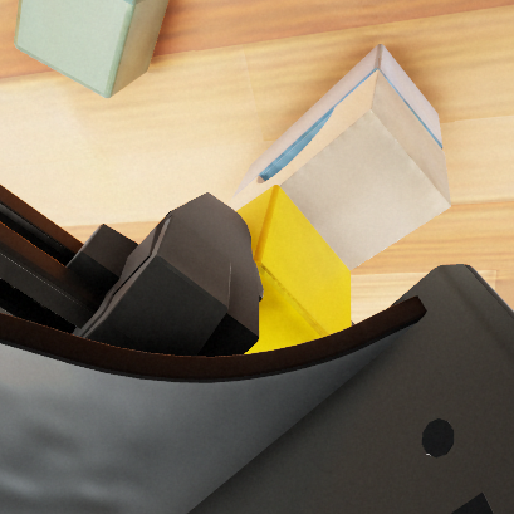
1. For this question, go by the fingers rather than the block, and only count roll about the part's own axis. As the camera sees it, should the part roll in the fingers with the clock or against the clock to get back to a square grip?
against the clock
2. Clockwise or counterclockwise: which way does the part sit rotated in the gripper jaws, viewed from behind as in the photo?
Clockwise
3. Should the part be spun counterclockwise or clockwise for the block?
Counterclockwise
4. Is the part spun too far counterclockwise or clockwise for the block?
Clockwise
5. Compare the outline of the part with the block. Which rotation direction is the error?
Clockwise
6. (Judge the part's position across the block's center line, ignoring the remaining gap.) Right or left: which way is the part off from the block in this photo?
It's off to the left.
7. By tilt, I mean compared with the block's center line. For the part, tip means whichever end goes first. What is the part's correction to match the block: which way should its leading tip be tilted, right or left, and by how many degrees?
Right, 5 degrees
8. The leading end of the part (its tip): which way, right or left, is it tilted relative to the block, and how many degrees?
Left, 5°
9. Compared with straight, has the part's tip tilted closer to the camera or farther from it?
Farther from the camera.
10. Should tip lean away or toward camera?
toward
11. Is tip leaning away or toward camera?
away
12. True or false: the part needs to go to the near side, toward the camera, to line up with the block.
True
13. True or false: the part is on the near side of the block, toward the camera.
False
